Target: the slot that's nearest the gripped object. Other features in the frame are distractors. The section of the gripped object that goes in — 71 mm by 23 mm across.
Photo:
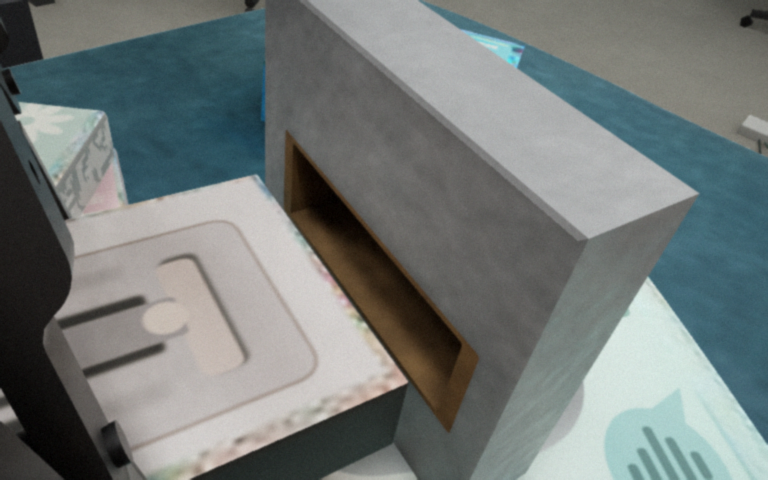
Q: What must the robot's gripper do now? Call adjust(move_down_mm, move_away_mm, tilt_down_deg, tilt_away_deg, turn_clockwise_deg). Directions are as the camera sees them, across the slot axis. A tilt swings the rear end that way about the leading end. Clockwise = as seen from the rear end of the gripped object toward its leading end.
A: adjust(-3.6, -3.5, 0, -1, 0)
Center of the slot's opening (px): (358, 265)
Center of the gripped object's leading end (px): (319, 295)
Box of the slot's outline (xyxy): [290, 142, 462, 413]
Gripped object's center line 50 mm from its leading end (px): (91, 380)
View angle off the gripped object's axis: 70 degrees
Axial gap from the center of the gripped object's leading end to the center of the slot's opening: 10 mm
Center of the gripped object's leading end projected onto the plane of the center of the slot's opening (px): (358, 281)
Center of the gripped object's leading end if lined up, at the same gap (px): (319, 279)
